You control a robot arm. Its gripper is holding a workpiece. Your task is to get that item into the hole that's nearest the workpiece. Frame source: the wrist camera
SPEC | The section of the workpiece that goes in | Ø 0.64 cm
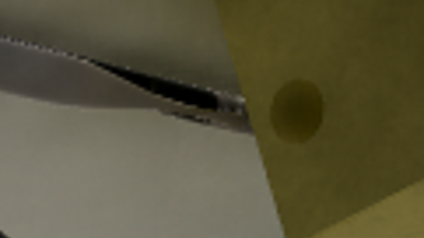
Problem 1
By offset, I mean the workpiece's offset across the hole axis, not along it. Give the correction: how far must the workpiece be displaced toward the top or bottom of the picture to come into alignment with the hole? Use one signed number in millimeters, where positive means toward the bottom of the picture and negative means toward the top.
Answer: -3.4 mm
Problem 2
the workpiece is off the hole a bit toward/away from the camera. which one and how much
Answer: away, 4.9 mm
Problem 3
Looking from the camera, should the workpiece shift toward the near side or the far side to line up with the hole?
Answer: Near side
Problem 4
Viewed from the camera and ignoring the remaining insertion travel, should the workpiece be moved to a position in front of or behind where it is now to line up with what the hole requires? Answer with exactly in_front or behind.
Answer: in_front
